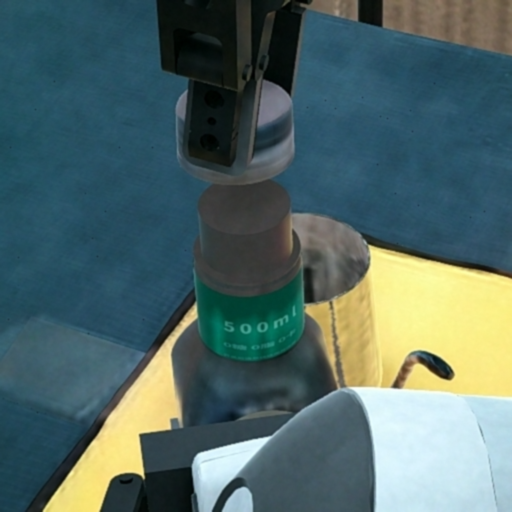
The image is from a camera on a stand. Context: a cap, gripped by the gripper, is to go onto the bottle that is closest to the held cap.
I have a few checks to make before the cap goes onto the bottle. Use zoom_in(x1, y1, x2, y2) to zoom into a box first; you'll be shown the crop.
zoom_in(150, 70, 350, 270)
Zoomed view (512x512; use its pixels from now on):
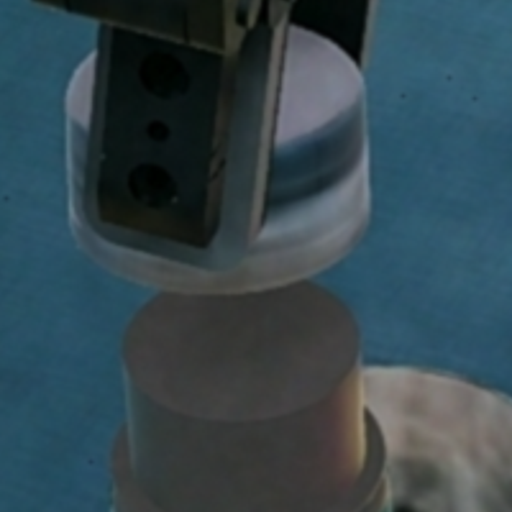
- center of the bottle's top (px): (241,343)
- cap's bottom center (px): (219,217)
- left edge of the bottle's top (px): (120,350)
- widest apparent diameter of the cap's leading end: 300 px
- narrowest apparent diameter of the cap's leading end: 154 px
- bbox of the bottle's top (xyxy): [122, 269, 359, 419]
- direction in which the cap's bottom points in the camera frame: [0.02, 0.83, 0.56]
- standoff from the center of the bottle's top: 14.3 mm
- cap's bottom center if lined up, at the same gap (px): (235,257)
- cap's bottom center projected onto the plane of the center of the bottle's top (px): (225,303)

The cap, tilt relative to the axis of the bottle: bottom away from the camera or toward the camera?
toward

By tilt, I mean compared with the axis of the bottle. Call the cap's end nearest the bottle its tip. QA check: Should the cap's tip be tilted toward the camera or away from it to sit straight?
The tip should be tilted 6° away from the camera.

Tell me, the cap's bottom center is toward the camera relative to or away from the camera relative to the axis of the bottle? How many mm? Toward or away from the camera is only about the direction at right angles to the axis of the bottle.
away, 8.7 mm

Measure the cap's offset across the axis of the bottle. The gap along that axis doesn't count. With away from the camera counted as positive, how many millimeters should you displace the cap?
-8.7 mm

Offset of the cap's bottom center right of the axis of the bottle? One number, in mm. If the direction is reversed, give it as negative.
-1.7

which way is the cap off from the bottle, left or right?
left
